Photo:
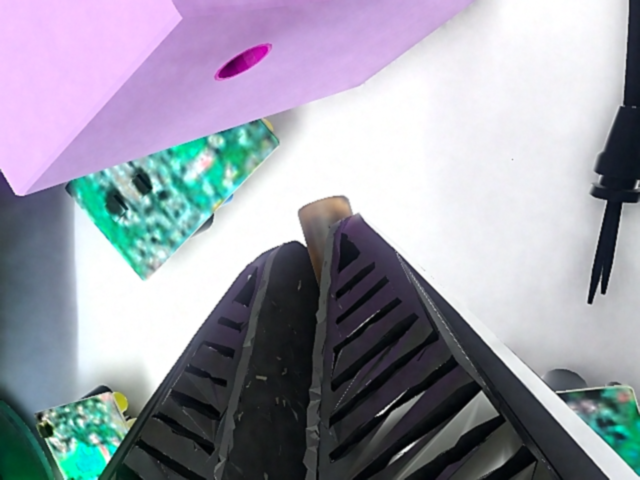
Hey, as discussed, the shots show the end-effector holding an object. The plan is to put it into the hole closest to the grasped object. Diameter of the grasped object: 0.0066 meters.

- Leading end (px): (322, 204)
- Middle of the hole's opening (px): (243, 62)
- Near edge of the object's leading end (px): (320, 198)
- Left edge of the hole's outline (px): (218, 77)
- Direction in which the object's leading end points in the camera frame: [-0.28, -0.95, 0.16]
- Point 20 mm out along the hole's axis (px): (322, 198)
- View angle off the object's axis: 78°
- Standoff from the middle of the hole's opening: 21 mm
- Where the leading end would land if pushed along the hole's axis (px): (238, 59)

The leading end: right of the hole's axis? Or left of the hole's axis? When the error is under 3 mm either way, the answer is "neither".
neither

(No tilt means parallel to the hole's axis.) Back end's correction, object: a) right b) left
a

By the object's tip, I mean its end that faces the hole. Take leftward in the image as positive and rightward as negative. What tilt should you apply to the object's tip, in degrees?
13°

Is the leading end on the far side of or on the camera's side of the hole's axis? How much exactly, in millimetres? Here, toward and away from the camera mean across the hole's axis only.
2 mm to the camera's side

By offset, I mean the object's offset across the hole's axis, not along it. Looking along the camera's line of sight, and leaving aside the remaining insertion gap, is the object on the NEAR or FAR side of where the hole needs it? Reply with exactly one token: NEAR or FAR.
NEAR

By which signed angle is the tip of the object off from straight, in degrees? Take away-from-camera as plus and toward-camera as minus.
+12°
